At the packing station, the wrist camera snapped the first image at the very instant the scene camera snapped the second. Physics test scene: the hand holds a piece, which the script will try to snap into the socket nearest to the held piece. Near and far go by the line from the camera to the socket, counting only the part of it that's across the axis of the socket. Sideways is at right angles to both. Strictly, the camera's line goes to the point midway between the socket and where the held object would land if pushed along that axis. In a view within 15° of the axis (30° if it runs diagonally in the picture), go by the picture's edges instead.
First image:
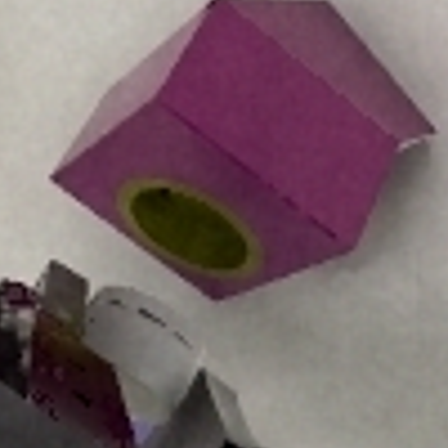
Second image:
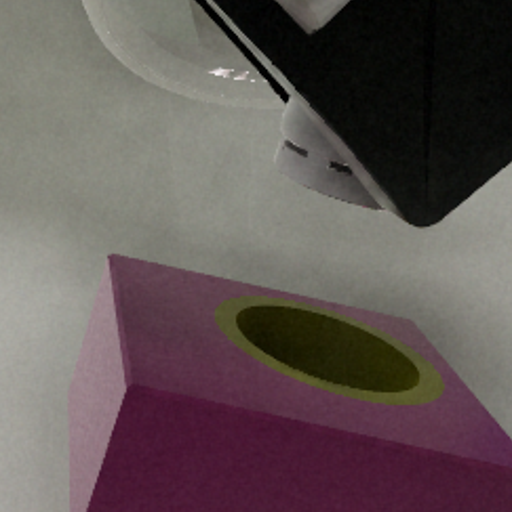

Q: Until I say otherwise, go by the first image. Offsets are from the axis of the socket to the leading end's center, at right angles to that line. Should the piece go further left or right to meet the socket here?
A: left

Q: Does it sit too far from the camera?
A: No.
